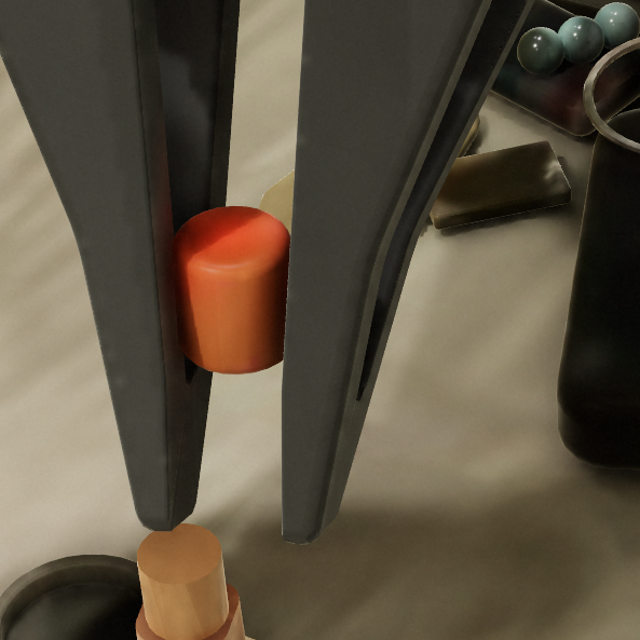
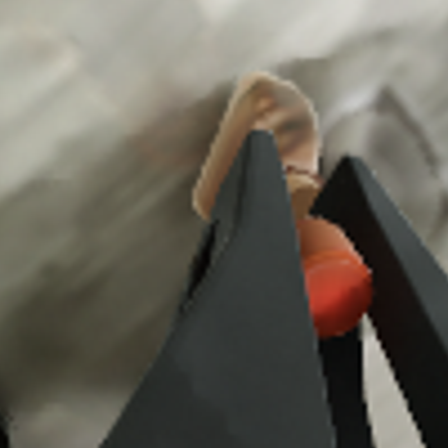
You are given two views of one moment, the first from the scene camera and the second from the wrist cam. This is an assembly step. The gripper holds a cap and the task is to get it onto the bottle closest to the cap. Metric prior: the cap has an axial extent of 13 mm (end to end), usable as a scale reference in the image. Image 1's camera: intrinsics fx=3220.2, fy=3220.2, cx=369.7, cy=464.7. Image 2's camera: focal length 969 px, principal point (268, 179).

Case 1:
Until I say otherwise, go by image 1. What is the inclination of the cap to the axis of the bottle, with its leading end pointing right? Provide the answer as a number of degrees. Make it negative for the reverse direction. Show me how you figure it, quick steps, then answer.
Leading end at (240, 341)
10 mm back along its center line: (233, 263)
If it were straight, that would be at (231, 267)
The difference has a component of 2.1 px right
At about 10.0 px/mm, that's 2.1 / 10.0 = 0.2 mm
Its back end leans asin(0.2 / 10) = 1° that way, so its leading end points left
Final answer: -1
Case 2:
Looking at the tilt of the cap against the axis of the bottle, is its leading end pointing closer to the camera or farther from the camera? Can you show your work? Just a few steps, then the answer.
If it were straight, the cap would be seen about 48° from end-on
It's seen about 52° from end-on
Its back end leans 52 - 48 = 4° farther from the camera, so its leading end points closer to the camera
Final answer: Closer
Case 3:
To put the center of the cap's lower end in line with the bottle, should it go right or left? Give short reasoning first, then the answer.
Leading end at (240, 341), bottle at (179, 553)
Gap along the axis ≈ 32.0 mm
Pushed straight on, it lands at (264, 558)
Its miss has a component of 84.2 px right
Scale that way ≈ 9.16 px/mm
Offset = 84.2 / 9.16 = 9.2 mm
Final answer: Left
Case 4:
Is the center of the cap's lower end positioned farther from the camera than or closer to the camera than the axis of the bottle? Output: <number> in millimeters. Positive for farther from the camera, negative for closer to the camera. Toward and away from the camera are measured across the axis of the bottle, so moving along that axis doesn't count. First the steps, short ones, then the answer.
Image 1: leading end at (240, 341), bottle at (179, 553)
Image 2: leading end at (304, 257), bottle at (307, 211)
Let g be the gap along the axis, d the offset away from image 1's camera, and s the offset to the right in image 1
s ≈ 9.2 mm
In image 1 it looks 20.6 mm out along the axis: 0.7 g + 0.71 d - 0.01 s = 20.6
In image 2 it looks -4.8 mm across the axis (right is positive): -0.71 d - 0.7 s = -4.8
Solving: g = 31.9 mm, d = -2.3 mm
Final answer: -2.3
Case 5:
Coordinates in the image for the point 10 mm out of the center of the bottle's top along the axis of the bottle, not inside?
(170, 489)
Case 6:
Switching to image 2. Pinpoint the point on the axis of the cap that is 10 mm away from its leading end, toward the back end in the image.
(322, 287)
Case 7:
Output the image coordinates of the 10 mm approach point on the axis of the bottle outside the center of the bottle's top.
(323, 227)
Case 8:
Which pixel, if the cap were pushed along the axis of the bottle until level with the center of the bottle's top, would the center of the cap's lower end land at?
(255, 199)
